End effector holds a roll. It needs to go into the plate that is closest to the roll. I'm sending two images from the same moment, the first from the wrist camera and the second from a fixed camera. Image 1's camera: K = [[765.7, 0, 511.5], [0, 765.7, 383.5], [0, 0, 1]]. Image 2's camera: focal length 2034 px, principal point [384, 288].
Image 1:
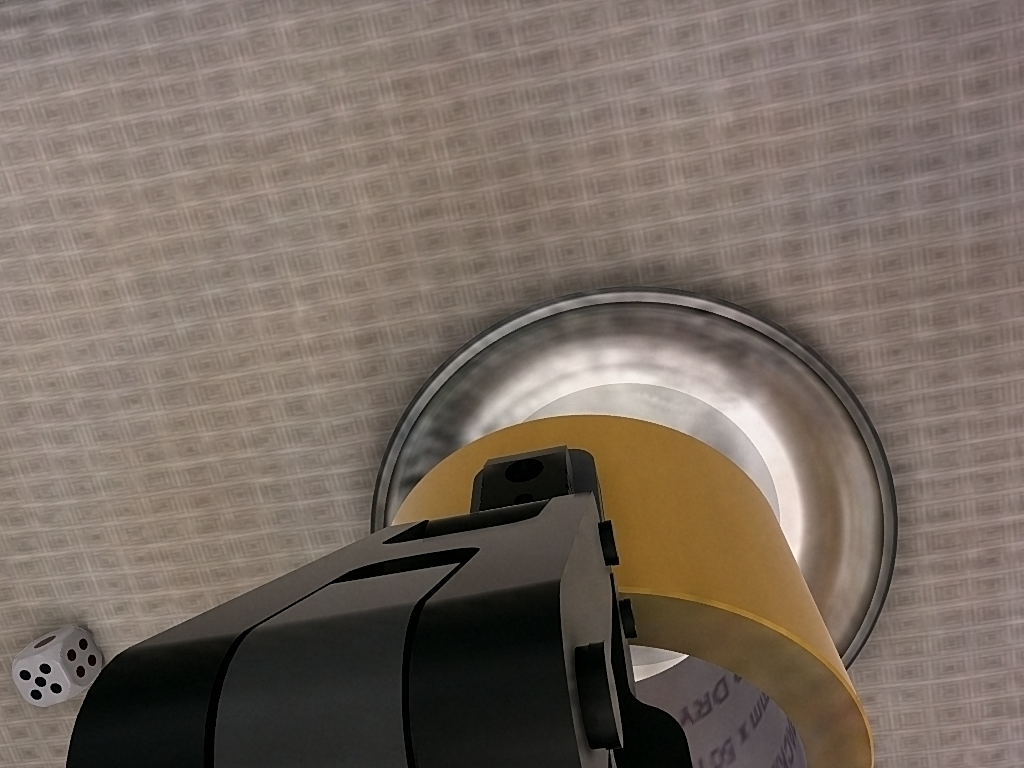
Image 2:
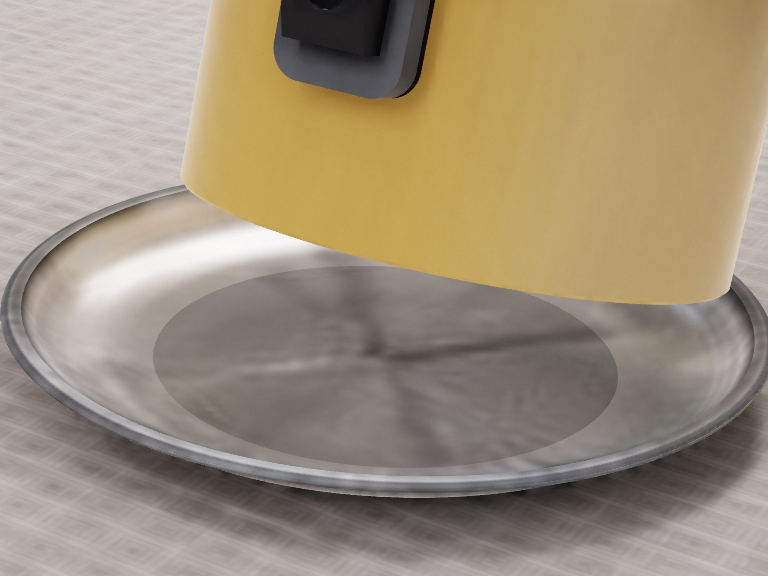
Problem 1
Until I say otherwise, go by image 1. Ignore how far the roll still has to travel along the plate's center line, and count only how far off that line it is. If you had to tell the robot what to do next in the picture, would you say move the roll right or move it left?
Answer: I'd say move it right.
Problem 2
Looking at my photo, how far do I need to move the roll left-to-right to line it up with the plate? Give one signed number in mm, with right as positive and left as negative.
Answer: +13 mm
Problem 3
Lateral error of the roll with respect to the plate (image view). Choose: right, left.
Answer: Left
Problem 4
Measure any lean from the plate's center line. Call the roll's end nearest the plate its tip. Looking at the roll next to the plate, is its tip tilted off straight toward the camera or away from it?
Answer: Its tip is tilted off toward the camera.
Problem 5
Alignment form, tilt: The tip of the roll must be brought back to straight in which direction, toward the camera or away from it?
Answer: The tip must be brought back 15° away from the camera.
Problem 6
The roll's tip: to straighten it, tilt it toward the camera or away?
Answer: Away, by 15°.
